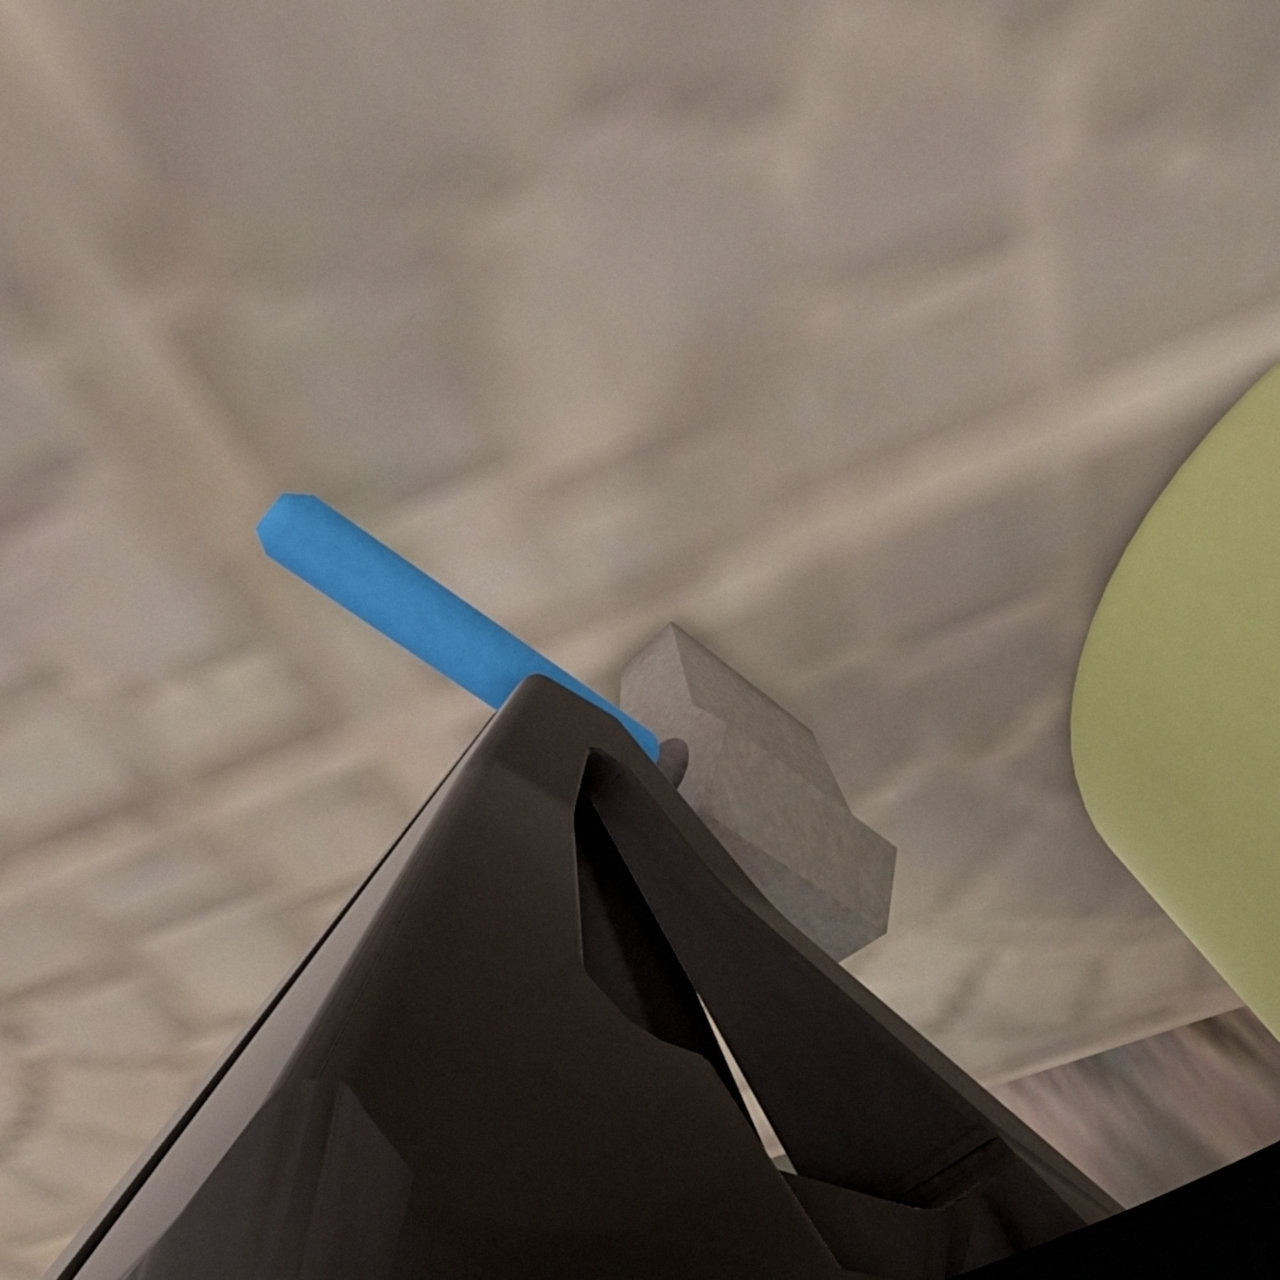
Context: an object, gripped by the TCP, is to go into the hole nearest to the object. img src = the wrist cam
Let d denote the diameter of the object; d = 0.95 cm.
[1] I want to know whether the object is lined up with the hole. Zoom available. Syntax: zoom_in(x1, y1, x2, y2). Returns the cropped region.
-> zoom_in(350, 560, 800, 1010)
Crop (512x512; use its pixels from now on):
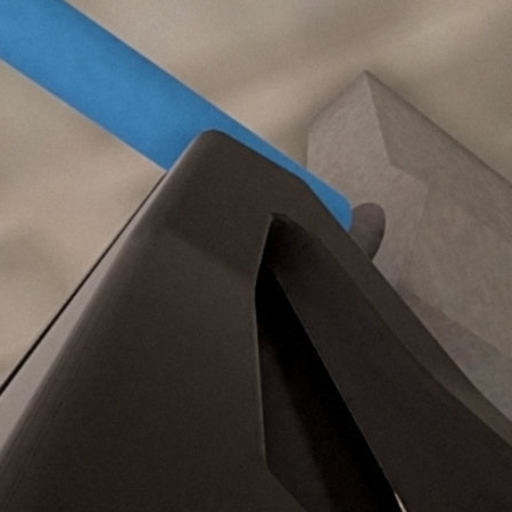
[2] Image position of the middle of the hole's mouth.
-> (350, 245)
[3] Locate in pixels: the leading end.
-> (328, 232)
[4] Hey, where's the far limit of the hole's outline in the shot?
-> (330, 232)
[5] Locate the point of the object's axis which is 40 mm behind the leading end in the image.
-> (50, 42)
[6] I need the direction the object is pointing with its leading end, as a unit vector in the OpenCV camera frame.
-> [0.73, 0.56, 0.39]
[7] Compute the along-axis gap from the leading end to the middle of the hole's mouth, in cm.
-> 0.8 cm
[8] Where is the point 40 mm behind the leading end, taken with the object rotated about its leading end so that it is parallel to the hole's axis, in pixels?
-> (48, 45)
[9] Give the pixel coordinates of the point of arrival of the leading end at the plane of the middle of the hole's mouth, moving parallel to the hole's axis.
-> (377, 265)
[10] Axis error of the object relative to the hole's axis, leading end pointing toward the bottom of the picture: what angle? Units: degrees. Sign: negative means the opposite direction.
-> 1
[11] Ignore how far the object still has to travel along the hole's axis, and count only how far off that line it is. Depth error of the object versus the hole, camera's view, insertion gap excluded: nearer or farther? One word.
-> nearer
